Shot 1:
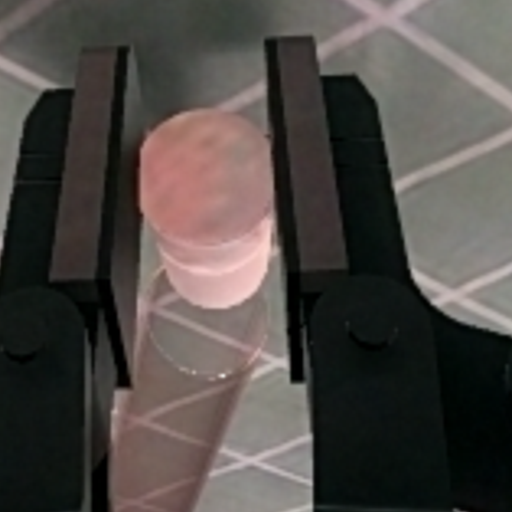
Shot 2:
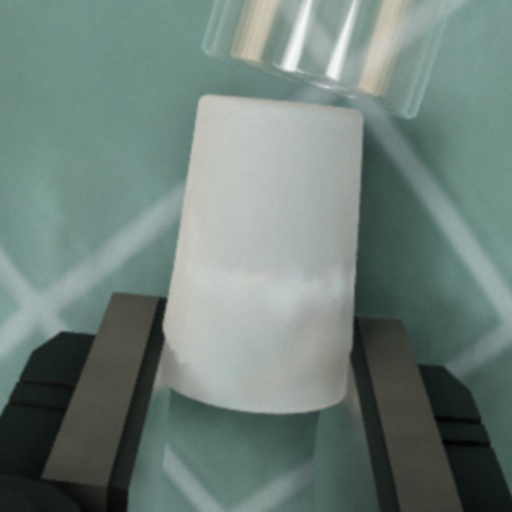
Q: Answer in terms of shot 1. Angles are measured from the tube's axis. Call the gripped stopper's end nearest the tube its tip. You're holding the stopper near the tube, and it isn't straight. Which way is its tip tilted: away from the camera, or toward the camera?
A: away
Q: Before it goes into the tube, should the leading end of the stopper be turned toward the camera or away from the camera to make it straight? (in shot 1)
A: toward
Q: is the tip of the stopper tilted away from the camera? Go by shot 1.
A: yes
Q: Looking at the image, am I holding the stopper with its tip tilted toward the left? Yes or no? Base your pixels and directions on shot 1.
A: No
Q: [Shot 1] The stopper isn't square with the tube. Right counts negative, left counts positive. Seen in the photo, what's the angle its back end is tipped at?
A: 10°
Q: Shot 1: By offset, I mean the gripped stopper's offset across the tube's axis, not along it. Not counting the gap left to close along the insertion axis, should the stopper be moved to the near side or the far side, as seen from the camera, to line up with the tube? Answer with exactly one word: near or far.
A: near
